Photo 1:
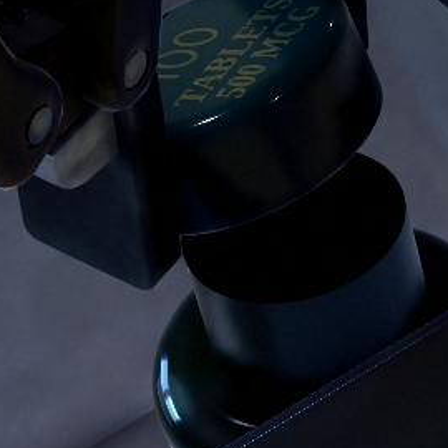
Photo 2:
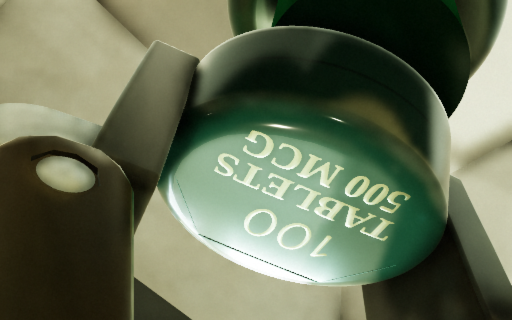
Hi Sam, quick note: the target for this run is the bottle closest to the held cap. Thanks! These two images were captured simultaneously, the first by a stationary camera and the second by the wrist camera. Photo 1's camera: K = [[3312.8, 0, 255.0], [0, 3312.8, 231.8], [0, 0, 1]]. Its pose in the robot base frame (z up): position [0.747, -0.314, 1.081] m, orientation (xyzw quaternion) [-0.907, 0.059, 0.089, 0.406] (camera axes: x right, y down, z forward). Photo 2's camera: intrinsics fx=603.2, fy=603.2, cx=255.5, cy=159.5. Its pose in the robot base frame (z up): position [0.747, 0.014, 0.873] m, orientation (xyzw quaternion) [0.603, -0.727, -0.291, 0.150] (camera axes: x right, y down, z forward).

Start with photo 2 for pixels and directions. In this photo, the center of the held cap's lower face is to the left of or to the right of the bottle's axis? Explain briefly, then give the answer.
Leading end at x=312, y=131, bottle at x=363, y=74
Gap along the axis ≈ 7.5 mm
Pushed straight on, it lands at x=315, y=104
Its miss has a component of 46.4 px to the left
Scale that way ≈ 6.53 px/mm
Offset = 46.4 / 6.53 = 7.1 mm
Final answer: Left
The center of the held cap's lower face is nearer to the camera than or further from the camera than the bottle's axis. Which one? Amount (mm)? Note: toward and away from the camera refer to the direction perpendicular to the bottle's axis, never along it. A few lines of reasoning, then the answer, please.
Photo 2: leading end at x=312, y=131, bottle at x=363, y=74
Photo 1: leading end at x=249, y=148, bottle at x=293, y=223
Let g be the gap along the axis, d the offset away from photo 2's camera, and s the offset to the right in photo 2
s ≈ -7.1 mm
In photo 2 it looks 8.0 mm out along the axis: 0.49 g + 0.87 d + 0.07 s = 8.0
In photo 1 it looks 11.2 mm out along the axis: 0.76 g + 0.21 d - 0.62 s = 11.2
Solving: g = 7.4 mm, d = 5.6 mm
Final answer: 5.6 mm further
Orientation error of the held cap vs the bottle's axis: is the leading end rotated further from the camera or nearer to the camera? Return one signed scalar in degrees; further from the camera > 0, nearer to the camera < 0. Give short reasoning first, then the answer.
Leading end at x=312, y=131
10 mm back along its center line: x=298, y=183
If it were straight, that would be at x=308, y=173
The difference has a component of 12.4 px further from the camera
At about 5.68 px/mm, that's 12.4 / 5.68 = 2.2 mm
Its tail end leans asin(2.2 / 10) = 13° that way, so its leading end points nearer to the camera
Final answer: -13
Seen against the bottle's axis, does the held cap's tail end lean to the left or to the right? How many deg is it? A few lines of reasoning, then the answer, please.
Leading end at x=312, y=131
10 mm back along its center line: x=298, y=183
If it were straight, that would be at x=308, y=173
The difference has a component of 9.8 px to the left
At about 7.33 px/mm, that's 9.8 / 7.33 = 1.3 mm
Its tail end leans asin(1.3 / 10) = 7° that way, so its leading end points to the right
Final answer: 7 degrees left
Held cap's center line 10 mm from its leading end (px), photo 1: x=220, y=88
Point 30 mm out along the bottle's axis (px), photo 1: x=245, y=52
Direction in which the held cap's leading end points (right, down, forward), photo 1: [0.39, 0.78, 0.48]
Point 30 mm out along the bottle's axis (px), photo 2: x=365, y=207
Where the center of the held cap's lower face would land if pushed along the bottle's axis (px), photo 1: x=261, y=189
